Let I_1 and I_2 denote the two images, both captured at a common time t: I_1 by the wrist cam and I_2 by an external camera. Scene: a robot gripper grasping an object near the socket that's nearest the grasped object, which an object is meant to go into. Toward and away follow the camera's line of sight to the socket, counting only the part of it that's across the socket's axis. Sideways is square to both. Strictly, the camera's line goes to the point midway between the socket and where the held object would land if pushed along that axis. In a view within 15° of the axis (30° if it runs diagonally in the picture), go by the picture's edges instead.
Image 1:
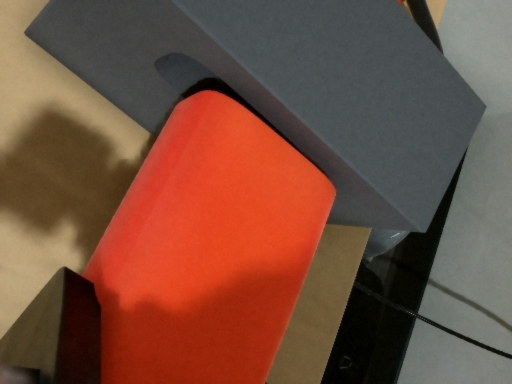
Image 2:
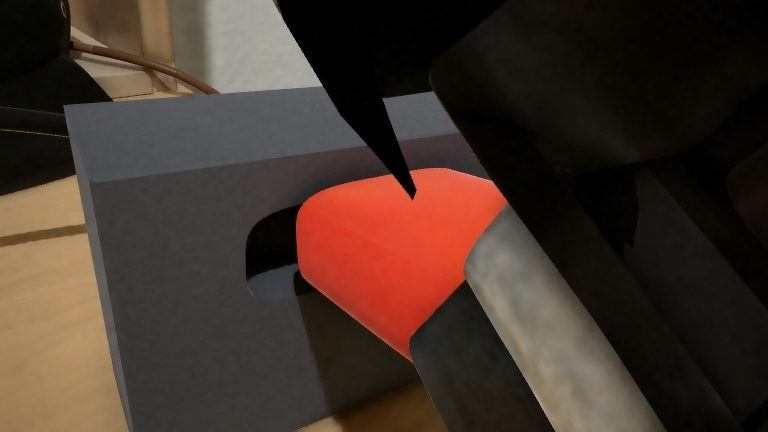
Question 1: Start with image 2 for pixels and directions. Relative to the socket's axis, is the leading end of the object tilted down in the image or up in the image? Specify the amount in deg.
down, 9°

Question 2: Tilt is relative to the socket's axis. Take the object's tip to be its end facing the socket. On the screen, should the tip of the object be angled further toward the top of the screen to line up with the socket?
Yes

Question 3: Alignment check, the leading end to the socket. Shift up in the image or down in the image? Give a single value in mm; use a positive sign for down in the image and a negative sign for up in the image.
9

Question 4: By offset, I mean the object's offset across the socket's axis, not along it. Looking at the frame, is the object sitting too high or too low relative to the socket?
Too high

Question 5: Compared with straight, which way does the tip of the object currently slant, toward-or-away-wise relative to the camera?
Away from the camera

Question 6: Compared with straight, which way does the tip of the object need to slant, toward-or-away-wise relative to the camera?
Toward the camera

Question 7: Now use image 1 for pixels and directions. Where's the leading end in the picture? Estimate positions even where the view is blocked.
[258, 151]

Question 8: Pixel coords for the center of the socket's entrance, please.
[234, 117]

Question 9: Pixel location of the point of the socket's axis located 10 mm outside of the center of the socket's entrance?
[211, 152]

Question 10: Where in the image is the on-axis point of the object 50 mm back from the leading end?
[162, 362]

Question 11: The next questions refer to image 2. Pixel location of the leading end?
[385, 223]

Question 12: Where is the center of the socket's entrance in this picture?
[342, 242]

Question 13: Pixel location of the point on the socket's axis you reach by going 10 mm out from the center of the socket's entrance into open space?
[366, 266]

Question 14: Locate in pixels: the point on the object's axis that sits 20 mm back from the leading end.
[447, 251]

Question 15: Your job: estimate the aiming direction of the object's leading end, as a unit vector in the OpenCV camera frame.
[-0.54, -0.24, 0.80]

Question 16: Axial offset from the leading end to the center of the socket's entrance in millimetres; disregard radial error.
5 mm

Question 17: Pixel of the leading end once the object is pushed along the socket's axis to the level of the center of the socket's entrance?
[374, 213]

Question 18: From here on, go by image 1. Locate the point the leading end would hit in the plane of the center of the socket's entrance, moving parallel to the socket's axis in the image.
[268, 134]

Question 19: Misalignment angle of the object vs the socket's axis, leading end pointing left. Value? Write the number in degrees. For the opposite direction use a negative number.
6

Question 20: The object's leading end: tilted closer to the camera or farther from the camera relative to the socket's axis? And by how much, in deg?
farther, 11°

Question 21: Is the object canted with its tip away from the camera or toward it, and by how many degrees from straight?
Tip away from the camera, 11°
